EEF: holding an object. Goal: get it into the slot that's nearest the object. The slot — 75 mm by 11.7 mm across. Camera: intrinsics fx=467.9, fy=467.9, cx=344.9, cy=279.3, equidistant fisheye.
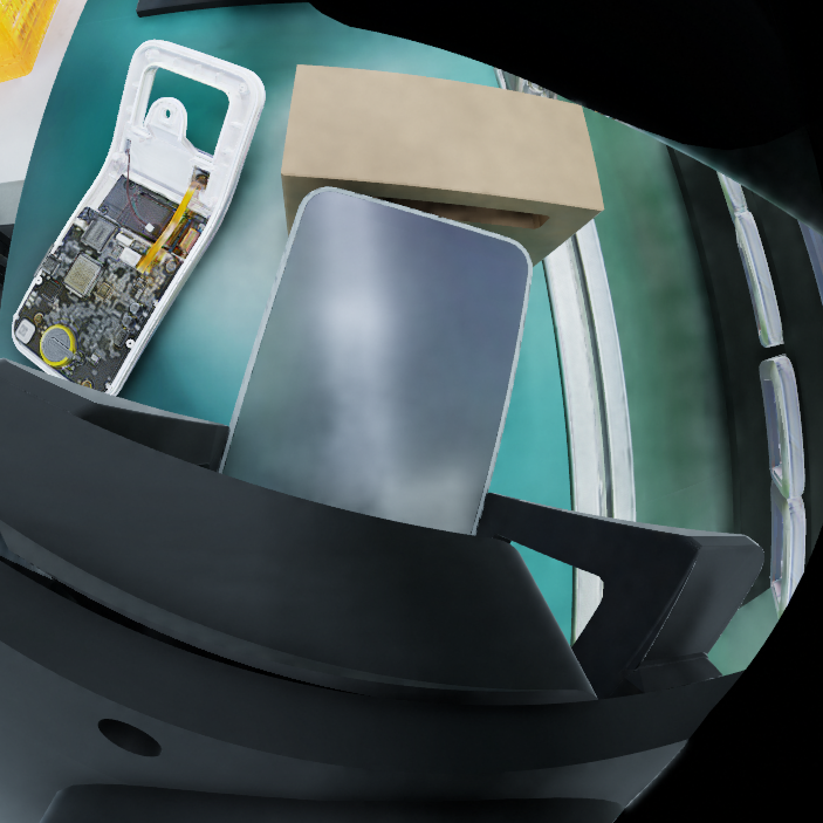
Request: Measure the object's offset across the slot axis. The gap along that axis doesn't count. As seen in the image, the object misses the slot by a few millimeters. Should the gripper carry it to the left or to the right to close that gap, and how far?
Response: To the right, 7.1 mm
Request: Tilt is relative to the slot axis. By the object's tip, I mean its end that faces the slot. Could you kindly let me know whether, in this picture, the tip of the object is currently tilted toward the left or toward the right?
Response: The tip is tilted toward the right.
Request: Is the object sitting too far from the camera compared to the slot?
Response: No
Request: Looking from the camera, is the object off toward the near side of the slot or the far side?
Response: Near side
